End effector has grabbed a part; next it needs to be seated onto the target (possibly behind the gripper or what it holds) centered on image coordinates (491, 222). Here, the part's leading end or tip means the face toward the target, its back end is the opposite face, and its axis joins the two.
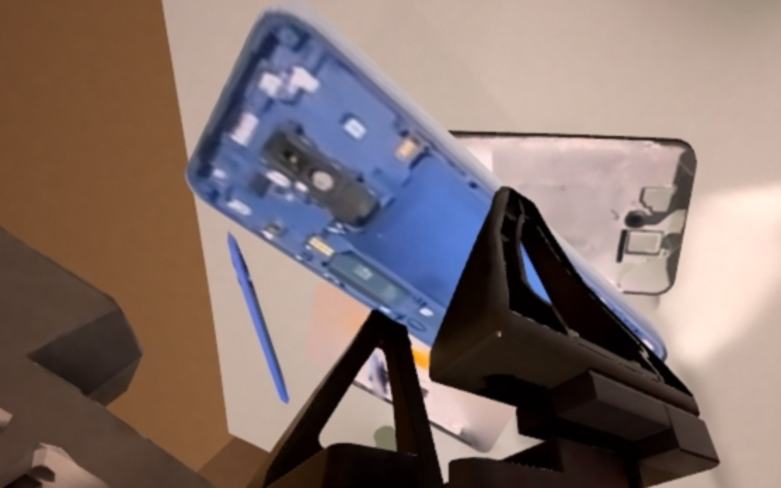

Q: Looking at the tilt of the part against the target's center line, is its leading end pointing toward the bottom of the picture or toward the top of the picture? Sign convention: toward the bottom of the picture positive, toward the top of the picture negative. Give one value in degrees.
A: -11

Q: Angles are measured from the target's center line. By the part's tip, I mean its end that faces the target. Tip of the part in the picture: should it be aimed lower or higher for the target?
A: lower

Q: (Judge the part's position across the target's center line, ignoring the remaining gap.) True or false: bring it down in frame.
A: True

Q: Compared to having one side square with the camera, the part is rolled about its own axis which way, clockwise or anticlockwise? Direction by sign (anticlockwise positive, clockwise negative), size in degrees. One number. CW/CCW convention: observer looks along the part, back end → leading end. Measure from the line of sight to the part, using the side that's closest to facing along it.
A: -24

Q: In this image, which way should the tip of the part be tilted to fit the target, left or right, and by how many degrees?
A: Right, 10 degrees

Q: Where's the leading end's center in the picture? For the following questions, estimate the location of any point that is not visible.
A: [451, 264]

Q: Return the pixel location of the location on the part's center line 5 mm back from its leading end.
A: [448, 272]

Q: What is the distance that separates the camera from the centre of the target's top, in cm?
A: 20.7 cm

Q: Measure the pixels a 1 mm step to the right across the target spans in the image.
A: 2.0

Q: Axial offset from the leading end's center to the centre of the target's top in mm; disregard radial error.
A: 49.4 mm

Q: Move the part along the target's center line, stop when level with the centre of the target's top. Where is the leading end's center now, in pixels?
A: [492, 219]
